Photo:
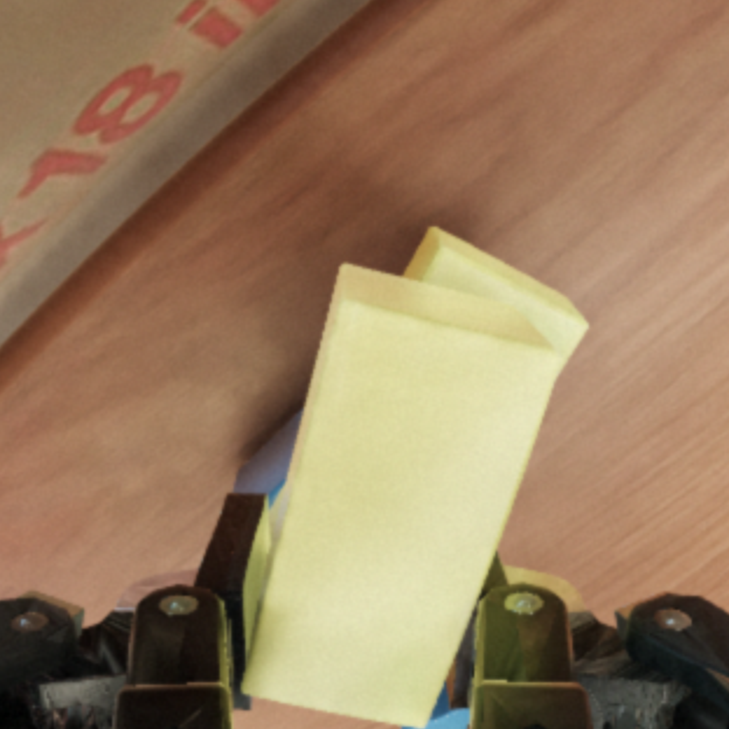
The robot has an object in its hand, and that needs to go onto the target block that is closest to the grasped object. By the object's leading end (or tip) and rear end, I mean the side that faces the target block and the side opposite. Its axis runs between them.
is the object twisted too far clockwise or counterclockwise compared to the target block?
counterclockwise
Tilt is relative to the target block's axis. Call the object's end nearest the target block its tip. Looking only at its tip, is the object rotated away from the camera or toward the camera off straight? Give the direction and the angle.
Away from the camera, 8°
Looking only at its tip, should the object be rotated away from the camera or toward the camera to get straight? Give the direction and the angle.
Toward the camera, 8°
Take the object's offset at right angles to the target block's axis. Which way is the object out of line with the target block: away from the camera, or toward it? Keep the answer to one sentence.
It is out of line toward the camera.
